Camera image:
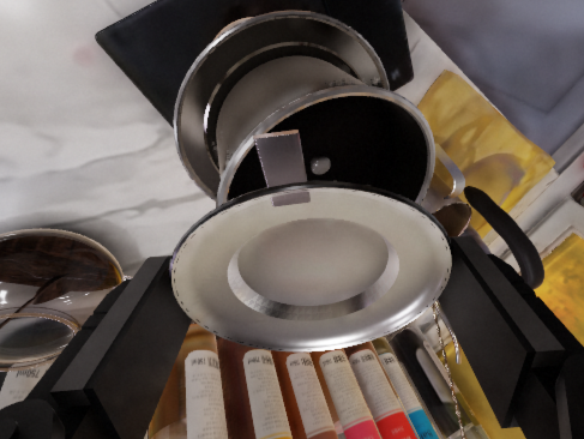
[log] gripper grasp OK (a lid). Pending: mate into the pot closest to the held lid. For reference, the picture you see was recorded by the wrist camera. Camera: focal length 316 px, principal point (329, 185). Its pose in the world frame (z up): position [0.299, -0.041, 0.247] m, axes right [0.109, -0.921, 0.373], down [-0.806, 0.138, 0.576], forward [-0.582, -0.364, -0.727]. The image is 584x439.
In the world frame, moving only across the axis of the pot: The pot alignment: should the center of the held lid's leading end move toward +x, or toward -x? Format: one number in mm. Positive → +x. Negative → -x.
7.1
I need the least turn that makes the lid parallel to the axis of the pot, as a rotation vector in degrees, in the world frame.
[17, 3, 0]
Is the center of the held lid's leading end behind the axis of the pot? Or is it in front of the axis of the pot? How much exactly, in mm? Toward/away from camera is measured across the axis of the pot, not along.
Behind, 0.6 mm
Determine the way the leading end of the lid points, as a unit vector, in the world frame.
[0.06, -0.30, -0.95]
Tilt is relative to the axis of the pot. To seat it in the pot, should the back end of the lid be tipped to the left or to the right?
right
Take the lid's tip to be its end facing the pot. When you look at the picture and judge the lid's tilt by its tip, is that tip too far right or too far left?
The tip is too far right.
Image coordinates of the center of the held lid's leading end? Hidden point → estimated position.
(314, 260)
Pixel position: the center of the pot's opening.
(338, 201)
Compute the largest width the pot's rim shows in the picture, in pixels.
222 px
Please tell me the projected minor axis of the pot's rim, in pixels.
156 px
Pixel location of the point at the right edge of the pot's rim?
(430, 150)
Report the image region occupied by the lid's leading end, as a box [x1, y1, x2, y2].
[235, 204, 390, 302]
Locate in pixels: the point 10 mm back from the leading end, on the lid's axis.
(315, 292)
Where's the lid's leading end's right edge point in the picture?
(388, 239)
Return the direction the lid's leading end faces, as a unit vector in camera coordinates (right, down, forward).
[-0.08, -0.64, 0.77]
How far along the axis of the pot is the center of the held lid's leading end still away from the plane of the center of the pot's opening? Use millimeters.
15.5 mm
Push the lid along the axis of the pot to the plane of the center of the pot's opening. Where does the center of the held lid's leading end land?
(297, 224)
